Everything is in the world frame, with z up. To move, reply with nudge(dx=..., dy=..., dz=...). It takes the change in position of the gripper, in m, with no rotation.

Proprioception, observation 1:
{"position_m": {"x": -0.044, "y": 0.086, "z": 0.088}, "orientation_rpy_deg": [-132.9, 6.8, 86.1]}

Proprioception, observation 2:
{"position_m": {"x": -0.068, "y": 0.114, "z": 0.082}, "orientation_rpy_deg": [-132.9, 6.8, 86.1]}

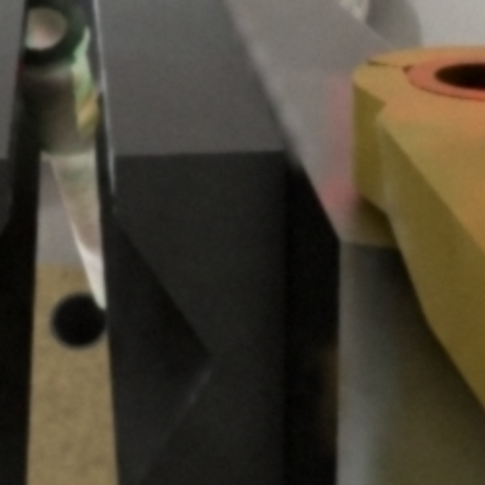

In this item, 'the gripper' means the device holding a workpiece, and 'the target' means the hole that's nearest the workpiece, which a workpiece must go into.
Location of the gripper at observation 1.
{"x": -0.044, "y": 0.086, "z": 0.088}
